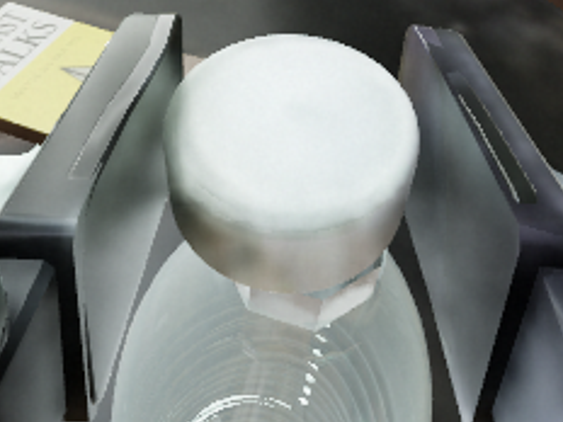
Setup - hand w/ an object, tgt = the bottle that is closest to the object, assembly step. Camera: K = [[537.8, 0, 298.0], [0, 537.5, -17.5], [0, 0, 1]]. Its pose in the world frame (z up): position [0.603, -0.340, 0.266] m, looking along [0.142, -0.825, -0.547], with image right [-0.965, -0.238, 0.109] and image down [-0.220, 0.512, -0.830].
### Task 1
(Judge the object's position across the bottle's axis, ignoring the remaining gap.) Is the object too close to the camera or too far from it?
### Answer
Too close
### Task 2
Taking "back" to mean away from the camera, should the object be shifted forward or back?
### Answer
back
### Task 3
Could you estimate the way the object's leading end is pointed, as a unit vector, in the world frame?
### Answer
[-0.06, -0.02, -1.00]
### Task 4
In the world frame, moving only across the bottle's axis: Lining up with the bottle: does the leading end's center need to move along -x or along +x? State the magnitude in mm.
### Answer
-x, 3.0 mm
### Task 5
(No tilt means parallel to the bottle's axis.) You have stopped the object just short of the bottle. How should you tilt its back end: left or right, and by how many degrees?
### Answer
Right, 3°
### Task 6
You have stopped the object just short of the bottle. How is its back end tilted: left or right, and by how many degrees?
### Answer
Left, 3°
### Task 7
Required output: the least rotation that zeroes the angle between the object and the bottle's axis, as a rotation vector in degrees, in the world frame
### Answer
[1, -3, 0]
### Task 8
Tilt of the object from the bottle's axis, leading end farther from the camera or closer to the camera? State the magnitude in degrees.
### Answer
farther, 1°
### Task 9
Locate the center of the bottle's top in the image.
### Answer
(307, 210)
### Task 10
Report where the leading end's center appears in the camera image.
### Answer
(288, 175)
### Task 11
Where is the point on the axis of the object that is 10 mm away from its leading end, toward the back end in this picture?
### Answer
(291, 121)
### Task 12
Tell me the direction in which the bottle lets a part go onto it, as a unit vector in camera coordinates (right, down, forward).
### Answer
[-0.11, 0.83, 0.55]
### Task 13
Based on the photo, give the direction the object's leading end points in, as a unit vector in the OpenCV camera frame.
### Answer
[-0.05, 0.83, 0.56]
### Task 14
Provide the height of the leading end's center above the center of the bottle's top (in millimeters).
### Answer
10.6 mm
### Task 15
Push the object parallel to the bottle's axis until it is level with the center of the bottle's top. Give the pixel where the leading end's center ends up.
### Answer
(280, 223)
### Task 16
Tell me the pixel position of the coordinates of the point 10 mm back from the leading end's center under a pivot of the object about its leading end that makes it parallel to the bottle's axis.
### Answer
(296, 120)
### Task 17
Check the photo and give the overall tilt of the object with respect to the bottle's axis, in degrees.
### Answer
4°
